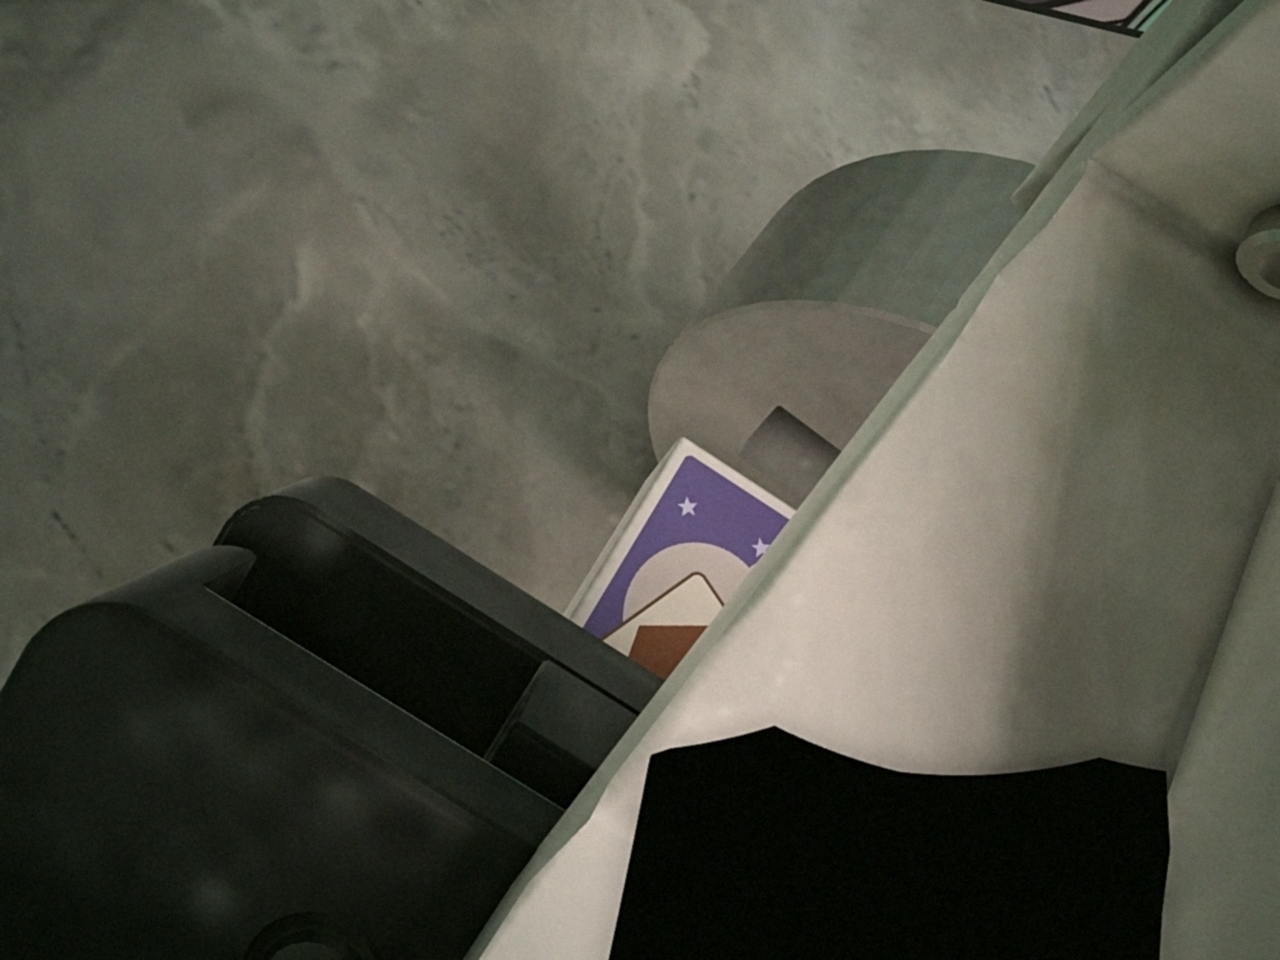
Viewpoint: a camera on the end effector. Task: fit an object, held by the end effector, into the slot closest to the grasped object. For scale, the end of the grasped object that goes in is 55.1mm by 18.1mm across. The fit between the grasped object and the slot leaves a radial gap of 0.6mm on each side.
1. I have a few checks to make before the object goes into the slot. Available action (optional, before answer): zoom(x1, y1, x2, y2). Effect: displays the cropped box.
zoom(610, 140, 1250, 780)
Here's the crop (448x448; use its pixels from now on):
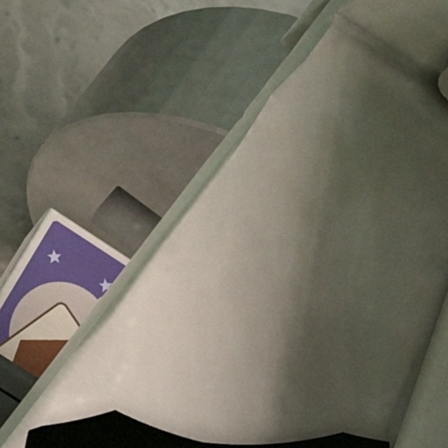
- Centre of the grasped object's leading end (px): [142, 289]
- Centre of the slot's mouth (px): [195, 273]
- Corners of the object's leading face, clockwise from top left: [51, 204], [269, 347], [225, 366], [26, 236]
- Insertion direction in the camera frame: [0.52, -0.70, 0.48]
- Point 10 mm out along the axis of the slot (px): [178, 303]
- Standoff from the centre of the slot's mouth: 1.79 cm
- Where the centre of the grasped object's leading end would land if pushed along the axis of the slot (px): [177, 232]

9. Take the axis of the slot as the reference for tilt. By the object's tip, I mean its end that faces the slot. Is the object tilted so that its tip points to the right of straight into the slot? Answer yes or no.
no

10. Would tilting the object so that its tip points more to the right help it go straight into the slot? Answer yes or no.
yes

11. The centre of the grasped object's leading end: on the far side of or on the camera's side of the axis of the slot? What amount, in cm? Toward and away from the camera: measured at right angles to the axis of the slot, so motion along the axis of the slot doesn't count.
1.09 cm to the camera's side

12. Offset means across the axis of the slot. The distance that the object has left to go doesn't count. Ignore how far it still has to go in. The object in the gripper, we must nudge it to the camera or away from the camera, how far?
Away from the camera, 10.9 mm.

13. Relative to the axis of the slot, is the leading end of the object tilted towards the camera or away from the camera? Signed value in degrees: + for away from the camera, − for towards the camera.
-2

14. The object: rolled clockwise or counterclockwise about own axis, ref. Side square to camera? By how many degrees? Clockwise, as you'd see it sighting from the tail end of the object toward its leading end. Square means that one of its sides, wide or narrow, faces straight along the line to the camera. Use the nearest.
13° clockwise

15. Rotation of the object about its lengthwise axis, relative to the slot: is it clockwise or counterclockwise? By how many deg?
0°
